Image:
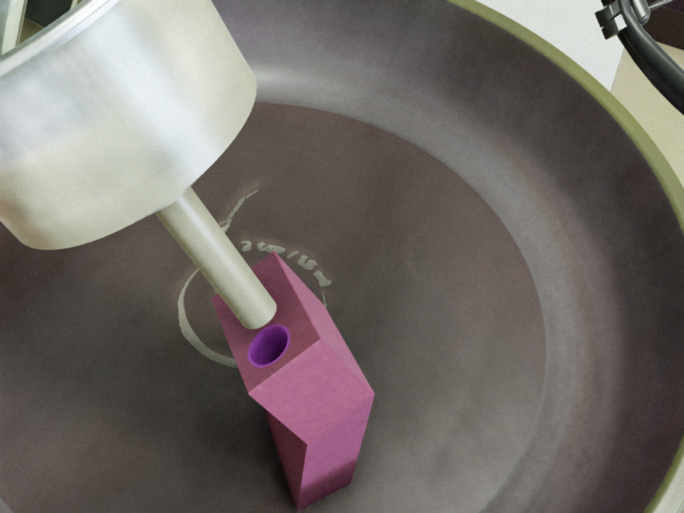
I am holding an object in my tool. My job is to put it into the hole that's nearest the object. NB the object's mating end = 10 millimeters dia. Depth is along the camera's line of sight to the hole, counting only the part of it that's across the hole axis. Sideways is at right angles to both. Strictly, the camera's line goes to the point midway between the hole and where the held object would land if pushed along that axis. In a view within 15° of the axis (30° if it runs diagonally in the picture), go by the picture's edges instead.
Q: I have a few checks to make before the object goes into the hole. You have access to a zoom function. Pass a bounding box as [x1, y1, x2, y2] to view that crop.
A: [150, 180, 370, 400]
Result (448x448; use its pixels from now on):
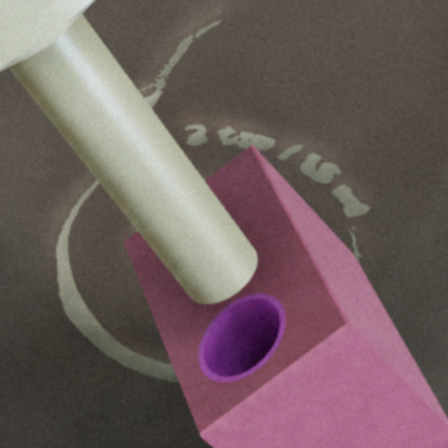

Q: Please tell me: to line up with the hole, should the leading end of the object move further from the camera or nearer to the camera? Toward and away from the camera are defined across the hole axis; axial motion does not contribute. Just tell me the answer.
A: further

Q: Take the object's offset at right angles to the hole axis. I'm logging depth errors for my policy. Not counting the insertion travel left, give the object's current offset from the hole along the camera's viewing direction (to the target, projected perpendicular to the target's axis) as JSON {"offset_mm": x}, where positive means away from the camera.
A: {"offset_mm": -1}

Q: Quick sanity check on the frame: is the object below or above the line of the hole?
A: Above

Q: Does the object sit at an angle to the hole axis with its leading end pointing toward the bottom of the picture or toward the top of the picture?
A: down

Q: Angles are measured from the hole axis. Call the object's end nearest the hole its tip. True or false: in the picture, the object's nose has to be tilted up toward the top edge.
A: True

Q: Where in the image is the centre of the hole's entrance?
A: [241, 337]

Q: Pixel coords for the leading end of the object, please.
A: [222, 272]

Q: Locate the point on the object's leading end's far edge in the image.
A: [204, 256]

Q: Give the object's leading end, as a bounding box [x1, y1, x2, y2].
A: [187, 242, 257, 304]

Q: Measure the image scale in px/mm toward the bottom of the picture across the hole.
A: 7.8

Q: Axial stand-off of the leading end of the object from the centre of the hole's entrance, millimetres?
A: 11 mm

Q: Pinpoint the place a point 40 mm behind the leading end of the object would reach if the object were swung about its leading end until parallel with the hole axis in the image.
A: [20, 75]
